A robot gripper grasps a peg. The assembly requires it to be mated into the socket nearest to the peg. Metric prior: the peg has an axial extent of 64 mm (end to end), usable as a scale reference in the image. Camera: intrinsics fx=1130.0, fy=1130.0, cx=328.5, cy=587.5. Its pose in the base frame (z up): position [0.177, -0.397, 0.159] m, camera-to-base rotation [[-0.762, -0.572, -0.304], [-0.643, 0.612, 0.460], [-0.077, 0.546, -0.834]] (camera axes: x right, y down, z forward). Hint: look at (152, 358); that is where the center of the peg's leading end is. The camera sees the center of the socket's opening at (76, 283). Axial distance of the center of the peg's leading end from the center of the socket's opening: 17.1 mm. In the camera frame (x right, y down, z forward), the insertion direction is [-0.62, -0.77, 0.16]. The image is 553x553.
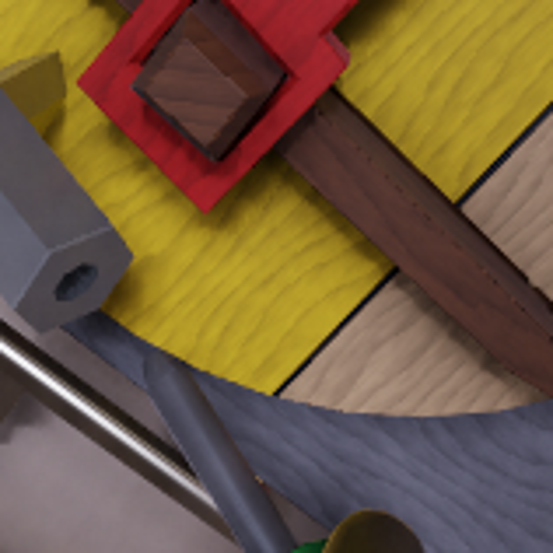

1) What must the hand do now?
Tilt the peg's tail end 6° right, pivoting on its leading end. Shift the peg 2 mm left. Then slide it straight in.
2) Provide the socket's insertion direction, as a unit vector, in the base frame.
[0.86, 0.00, -0.50]
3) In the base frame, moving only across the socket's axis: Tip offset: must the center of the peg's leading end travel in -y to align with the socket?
no
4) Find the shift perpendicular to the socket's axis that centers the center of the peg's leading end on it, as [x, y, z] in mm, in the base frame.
[0.6, 1.5, 1.0]
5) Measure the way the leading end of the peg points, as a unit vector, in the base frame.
[0.82, -0.09, -0.56]
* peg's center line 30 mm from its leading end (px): (254, 520)
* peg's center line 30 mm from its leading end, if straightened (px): (273, 507)
